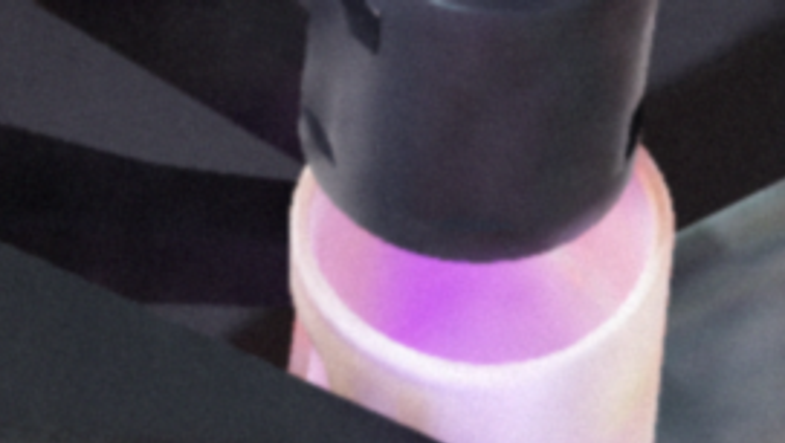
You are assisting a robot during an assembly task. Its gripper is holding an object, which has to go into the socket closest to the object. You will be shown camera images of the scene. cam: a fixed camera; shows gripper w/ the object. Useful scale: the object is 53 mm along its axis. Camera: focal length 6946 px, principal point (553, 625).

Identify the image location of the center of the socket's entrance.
(482, 220)

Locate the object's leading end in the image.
(468, 137)

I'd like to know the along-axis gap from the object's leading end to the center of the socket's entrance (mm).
8.4 mm

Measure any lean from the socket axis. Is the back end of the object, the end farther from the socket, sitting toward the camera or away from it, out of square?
Away from it

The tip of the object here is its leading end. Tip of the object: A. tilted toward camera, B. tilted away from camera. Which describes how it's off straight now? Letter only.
A

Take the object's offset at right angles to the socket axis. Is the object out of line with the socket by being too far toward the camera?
No

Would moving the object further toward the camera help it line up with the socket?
Yes

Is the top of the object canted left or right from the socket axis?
right

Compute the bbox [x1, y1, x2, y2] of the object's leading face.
[299, 8, 637, 270]
